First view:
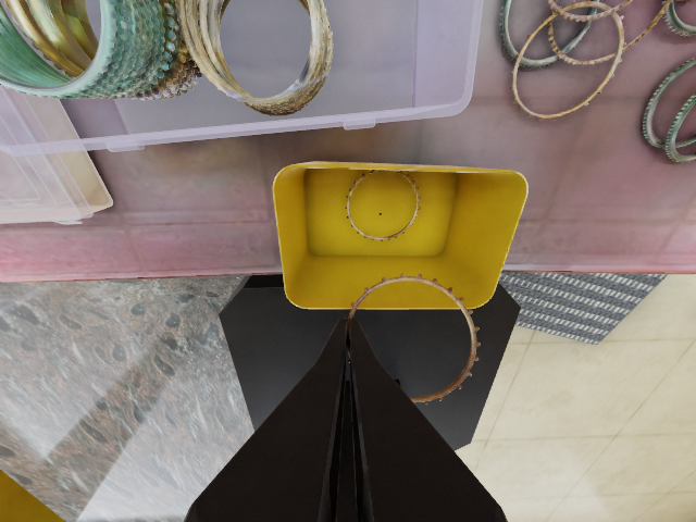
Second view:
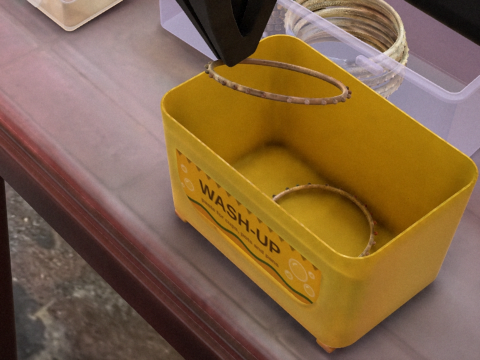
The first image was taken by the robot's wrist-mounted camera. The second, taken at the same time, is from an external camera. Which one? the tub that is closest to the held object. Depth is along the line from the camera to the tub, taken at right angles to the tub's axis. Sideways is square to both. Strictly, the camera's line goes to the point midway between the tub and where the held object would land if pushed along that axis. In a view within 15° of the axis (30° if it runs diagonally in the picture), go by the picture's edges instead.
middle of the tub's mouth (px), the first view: (395, 247)
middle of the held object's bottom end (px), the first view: (407, 338)
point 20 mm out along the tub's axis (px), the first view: (404, 264)
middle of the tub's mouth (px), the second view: (314, 135)
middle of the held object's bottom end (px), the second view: (277, 83)
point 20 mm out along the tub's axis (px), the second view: (318, 100)
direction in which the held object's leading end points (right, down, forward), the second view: [-0.17, 0.93, 0.33]
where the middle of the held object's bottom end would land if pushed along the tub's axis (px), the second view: (271, 161)
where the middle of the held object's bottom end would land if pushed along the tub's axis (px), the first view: (390, 285)
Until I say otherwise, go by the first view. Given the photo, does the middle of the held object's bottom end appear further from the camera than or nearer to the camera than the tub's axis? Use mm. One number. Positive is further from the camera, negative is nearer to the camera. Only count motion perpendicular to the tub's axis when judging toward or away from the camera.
22.3
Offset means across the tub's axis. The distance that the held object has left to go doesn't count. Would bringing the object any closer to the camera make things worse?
No
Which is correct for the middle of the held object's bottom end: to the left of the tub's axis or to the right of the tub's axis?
left
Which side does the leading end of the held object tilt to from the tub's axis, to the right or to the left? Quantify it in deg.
right, 2 degrees
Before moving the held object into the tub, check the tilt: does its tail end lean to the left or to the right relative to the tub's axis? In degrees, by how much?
left, 2 degrees
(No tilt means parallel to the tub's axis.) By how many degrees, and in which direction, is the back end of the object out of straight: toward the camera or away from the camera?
27°, toward the camera
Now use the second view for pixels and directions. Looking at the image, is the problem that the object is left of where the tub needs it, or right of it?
It's left of it.
